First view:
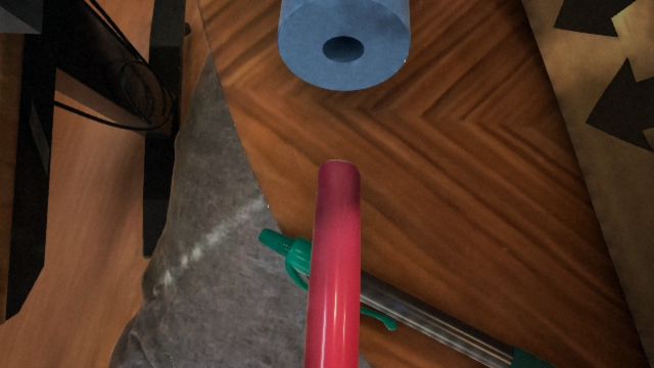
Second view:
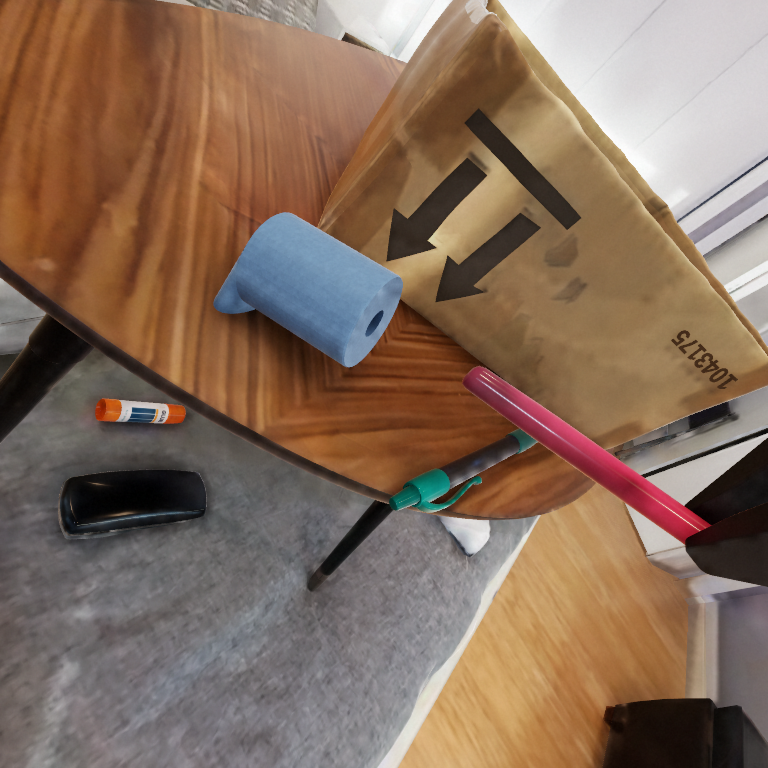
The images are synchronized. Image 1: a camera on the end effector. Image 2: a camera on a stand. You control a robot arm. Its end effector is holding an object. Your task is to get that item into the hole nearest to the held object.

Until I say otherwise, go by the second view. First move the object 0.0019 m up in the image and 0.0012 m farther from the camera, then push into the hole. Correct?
No. That move goes the wrong way. Tilt the object's rear end 4° up in the image and 3° closer to the camera, pivoting on its leading end. Shift the object 0.0019 m down in the image and 0.0012 m farther from the camera. Then push it straight in.
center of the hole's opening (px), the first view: [343, 49]
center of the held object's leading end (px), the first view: [339, 161]
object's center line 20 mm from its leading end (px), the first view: [335, 250]
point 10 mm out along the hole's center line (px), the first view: [341, 80]
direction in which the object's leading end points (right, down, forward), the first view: [0.05, -0.94, 0.34]
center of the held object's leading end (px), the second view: [466, 373]
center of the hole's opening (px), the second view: [374, 323]
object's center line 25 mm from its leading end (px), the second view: [533, 420]
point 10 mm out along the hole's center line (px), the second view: [399, 338]
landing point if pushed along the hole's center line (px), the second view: [376, 318]
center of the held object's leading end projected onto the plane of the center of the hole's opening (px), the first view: [344, 43]
